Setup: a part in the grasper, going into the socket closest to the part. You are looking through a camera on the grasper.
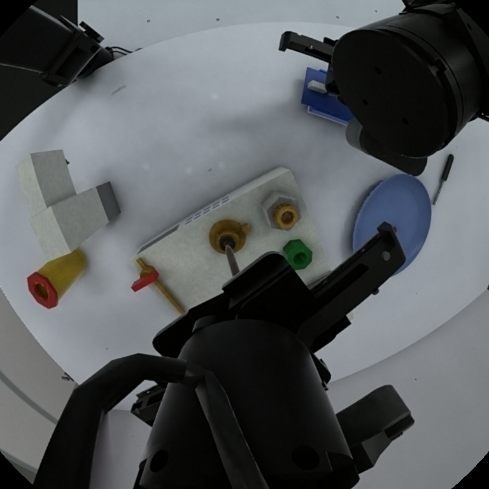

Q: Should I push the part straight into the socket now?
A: Not yet. Tilt the part's tail end 6 degrees to the left and 2 degrees nearer to the camera, pivoting on its leading end. Then slide it straight in.
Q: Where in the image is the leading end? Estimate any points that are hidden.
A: (227, 246)
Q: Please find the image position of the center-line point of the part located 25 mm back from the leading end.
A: (231, 257)
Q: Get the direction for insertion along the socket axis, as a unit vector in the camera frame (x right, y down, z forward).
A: [-0.10, -0.41, 0.91]
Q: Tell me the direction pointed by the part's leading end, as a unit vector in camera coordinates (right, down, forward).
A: [-0.21, -0.44, 0.88]
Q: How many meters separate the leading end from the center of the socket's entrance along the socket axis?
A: Hard to tell from this far: probably 0.0000 to 0.0170 m. A closer look would settle it.
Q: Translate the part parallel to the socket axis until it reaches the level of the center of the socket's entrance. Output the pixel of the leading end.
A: (227, 245)
